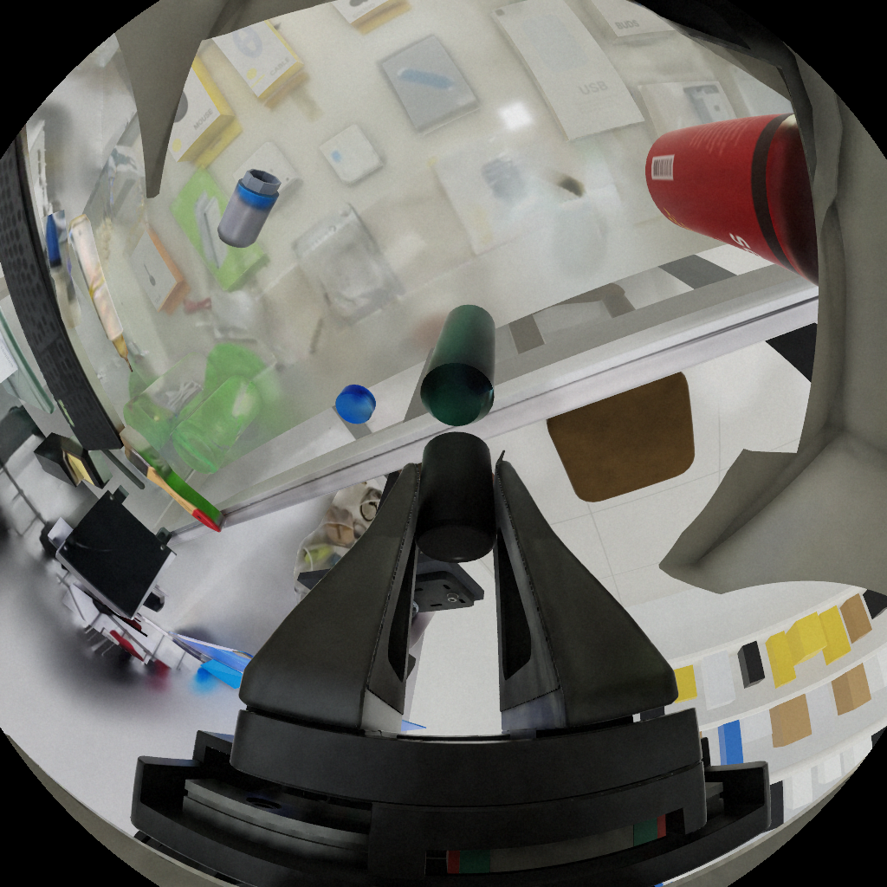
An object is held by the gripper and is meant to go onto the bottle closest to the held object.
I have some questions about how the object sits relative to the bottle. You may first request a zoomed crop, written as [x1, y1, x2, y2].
[340, 260, 630, 550]
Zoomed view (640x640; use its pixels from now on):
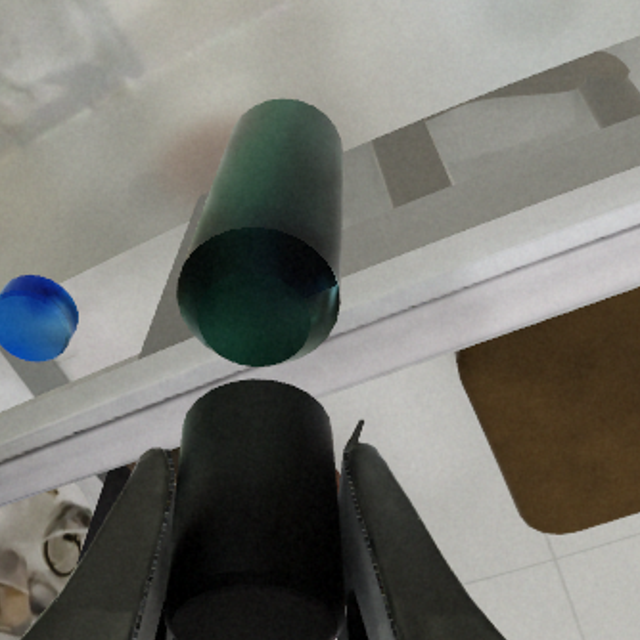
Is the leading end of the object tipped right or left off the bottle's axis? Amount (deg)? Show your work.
Leading end at (257, 435)
30 mm back along its center line: (254, 619)
If it were straight, that would be at (229, 610)
The difference has a component of 27.0 px right
At about 8.76 px/mm, that's 27.0 / 8.76 = 3.1 mm
Its rear end leans asin(3.1 / 30) = 6° that way, so its leading end points left
So: left, 6°
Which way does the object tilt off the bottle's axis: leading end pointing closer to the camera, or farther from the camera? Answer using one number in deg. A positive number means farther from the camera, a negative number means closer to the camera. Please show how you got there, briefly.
Leading end at (257, 435)
30 mm back along its center line: (254, 619)
If it were straight, that would be at (229, 610)
The difference has a component of 6.7 px farther from the camera
At about 4.95 px/mm, that's 6.7 / 4.95 = 1.4 mm
Its rear end leans asin(1.4 / 30) = 3° that way, so its leading end points closer to the camera
So: -3
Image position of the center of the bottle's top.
(253, 321)
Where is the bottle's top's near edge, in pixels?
(261, 269)
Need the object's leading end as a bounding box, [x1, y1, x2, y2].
[182, 378, 332, 484]
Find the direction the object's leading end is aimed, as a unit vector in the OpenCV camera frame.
[0.03, -0.68, 0.73]
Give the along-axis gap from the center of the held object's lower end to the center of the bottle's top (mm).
27.6 mm
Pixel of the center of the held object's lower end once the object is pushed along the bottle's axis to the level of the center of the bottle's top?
(274, 324)
